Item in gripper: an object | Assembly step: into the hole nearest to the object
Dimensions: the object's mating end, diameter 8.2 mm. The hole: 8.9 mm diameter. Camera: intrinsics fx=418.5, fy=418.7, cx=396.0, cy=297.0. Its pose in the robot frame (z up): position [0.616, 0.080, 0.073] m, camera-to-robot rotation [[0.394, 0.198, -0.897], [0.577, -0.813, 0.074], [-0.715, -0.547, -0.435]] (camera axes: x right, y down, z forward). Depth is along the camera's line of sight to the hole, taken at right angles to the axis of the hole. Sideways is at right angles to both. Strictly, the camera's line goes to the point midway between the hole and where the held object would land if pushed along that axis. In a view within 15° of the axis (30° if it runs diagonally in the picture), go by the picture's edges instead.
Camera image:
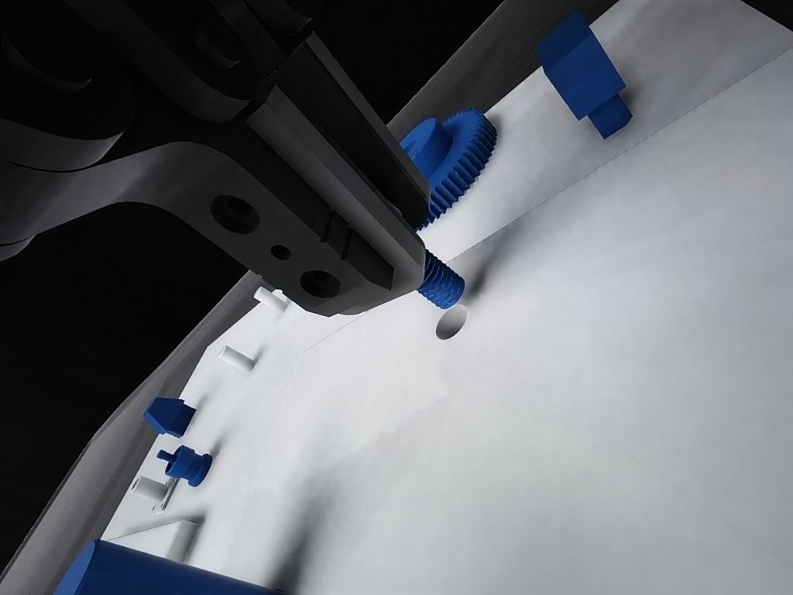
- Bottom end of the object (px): (451, 293)
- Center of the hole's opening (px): (450, 321)
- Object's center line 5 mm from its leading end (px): (435, 280)
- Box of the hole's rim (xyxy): [435, 304, 466, 339]
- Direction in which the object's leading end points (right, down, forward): [0.73, 0.53, 0.43]
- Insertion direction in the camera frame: [0.72, 0.55, 0.43]
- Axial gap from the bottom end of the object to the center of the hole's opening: 5.3 mm
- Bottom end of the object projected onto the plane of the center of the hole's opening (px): (466, 306)
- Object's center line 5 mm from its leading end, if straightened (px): (435, 280)
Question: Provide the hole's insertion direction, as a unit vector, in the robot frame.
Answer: [0.00, 0.00, -1.00]
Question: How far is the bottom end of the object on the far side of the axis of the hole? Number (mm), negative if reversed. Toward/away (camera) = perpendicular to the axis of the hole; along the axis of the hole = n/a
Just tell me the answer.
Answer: -1.0
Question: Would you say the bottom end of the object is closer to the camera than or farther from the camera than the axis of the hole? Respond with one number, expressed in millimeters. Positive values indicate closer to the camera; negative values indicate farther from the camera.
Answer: 1.0
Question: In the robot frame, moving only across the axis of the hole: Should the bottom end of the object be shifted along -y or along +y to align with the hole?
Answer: -y
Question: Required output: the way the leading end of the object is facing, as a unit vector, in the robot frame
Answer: [0.01, 0.03, -1.00]
